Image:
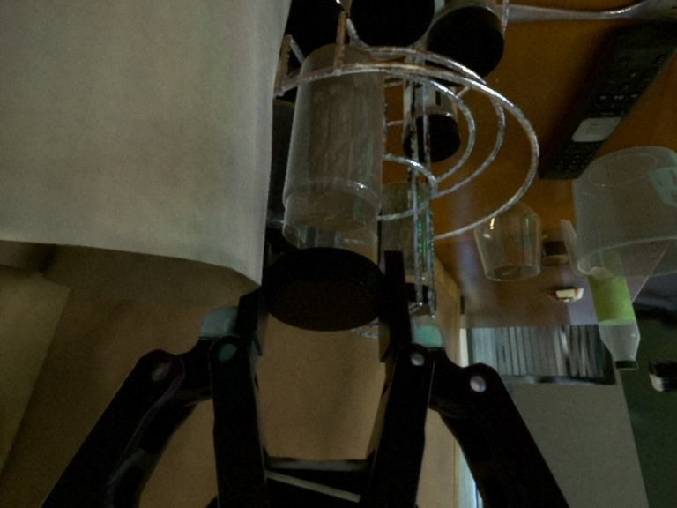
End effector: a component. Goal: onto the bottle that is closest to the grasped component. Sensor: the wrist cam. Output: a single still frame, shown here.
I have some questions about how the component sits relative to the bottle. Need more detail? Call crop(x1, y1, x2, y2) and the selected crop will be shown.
crop(200, 130, 410, 340)
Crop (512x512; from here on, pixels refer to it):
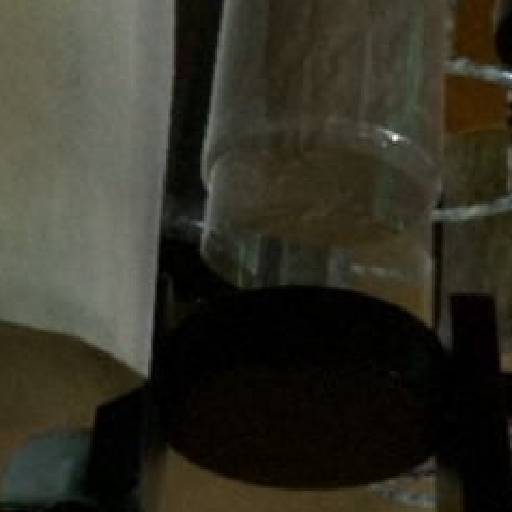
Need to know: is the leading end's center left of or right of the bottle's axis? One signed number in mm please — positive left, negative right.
0.4
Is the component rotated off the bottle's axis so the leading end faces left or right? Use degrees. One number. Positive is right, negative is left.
-2
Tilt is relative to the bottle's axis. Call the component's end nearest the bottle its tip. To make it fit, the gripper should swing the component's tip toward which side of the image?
Right
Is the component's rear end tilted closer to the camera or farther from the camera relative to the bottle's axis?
Closer
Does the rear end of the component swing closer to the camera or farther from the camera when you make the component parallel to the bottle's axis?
Farther
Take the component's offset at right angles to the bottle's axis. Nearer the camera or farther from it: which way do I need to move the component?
Farther from it.
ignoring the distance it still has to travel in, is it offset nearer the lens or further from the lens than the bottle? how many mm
nearer the lens, 3.1 mm
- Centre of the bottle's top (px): [320, 202]
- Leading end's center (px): [306, 365]
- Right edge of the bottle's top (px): [425, 210]
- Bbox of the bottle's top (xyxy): [216, 146, 424, 246]
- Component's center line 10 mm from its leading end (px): [303, 421]
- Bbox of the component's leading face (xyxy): [164, 283, 447, 429]
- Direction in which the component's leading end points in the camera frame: [0.02, -0.82, 0.57]
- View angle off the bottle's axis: 62 degrees
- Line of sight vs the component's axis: 59 degrees
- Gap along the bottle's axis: 31.7 mm
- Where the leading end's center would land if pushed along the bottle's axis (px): [319, 193]
